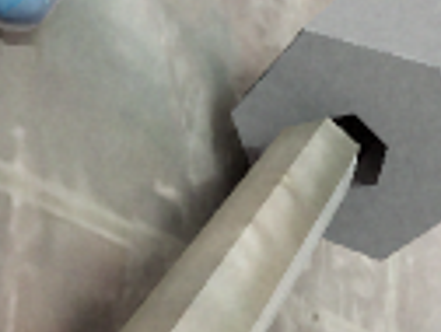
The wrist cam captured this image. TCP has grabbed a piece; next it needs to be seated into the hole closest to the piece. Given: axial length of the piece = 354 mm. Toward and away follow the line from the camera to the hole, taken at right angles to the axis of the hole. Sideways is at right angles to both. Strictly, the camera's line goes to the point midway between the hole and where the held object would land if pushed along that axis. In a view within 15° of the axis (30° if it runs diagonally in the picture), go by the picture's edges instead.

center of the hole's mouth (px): [344, 153]
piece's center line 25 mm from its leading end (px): [289, 198]
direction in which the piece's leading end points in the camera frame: [0.46, -0.54, 0.71]
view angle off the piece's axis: 29.0 degrees
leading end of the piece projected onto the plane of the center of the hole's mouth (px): [331, 139]

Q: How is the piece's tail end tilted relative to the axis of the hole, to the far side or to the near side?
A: near side

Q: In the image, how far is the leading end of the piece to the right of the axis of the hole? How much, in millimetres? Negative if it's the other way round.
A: -4.8

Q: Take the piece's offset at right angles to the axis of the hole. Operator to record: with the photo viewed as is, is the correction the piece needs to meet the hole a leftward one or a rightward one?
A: Rightward

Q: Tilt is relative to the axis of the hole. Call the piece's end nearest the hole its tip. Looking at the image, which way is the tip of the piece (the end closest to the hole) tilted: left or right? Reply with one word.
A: left

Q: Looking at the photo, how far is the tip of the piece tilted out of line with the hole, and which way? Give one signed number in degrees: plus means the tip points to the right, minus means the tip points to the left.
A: -4.0°
